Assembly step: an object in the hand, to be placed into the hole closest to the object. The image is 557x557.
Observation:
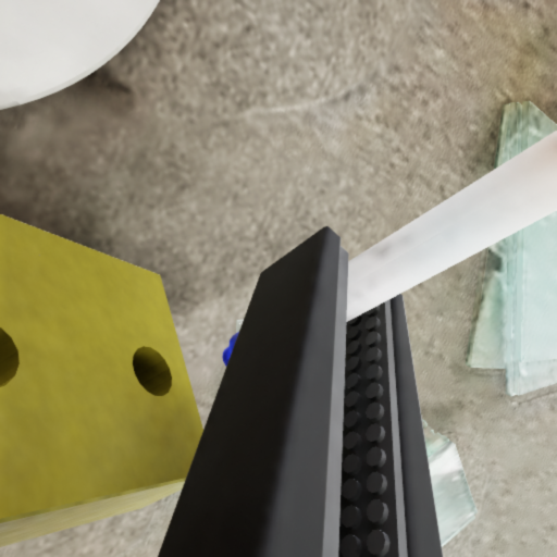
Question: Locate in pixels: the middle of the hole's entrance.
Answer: (153, 370)
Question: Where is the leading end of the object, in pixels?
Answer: (232, 359)
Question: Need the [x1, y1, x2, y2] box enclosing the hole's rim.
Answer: [132, 346, 171, 395]
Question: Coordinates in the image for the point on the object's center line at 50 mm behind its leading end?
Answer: (388, 268)
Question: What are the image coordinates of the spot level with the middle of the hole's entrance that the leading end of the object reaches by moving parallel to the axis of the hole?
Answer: (176, 390)
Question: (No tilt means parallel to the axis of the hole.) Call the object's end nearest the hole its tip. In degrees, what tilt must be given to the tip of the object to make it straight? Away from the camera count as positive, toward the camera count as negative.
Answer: -18°
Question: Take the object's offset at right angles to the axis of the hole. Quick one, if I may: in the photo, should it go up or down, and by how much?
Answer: Up, 7.7 mm
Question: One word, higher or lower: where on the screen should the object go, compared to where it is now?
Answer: higher
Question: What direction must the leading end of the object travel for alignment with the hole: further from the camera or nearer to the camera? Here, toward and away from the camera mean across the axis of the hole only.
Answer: Nearer
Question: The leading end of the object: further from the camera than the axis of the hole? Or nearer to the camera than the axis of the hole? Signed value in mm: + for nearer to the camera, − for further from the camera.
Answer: -4.9
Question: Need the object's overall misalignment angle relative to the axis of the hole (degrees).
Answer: 18°
